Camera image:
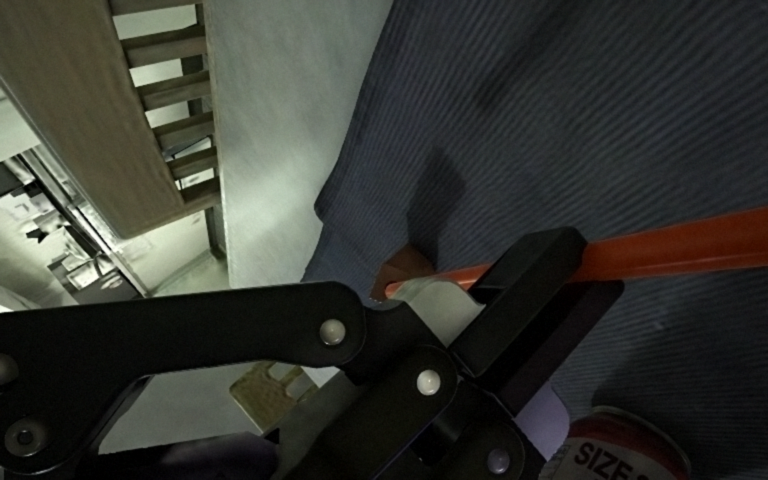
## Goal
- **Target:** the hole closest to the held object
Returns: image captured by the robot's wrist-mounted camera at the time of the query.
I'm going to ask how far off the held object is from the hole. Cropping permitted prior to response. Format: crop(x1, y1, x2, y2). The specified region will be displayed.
crop(350, 250, 450, 350)
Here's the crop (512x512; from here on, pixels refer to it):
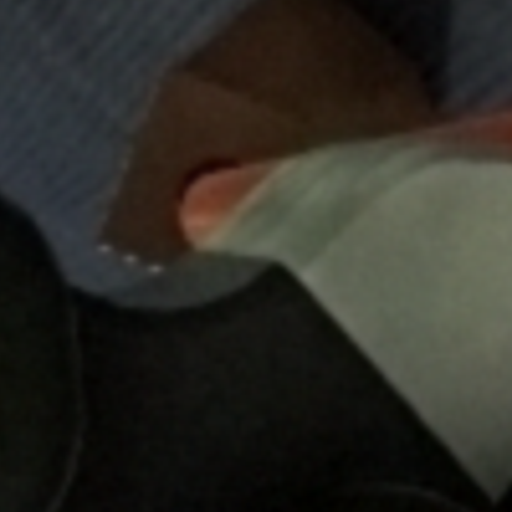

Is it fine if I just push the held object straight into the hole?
No. Tilt the held object's tail end 18° to the left and 5° toward the bottom of the picture, pivoting on its leading end. Then push it straight in.
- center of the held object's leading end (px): x=219, y=215
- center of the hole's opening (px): x=218, y=202
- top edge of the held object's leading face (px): x=218, y=173
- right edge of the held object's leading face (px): x=258, y=215
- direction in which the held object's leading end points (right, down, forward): [-0.30, 0.16, 0.94]

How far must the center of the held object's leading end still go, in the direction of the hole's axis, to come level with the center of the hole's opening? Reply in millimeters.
Hard to tell from nearly end-on: roughly 26 to 51 mm. A side view would settle it.
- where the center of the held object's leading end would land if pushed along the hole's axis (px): x=218, y=204
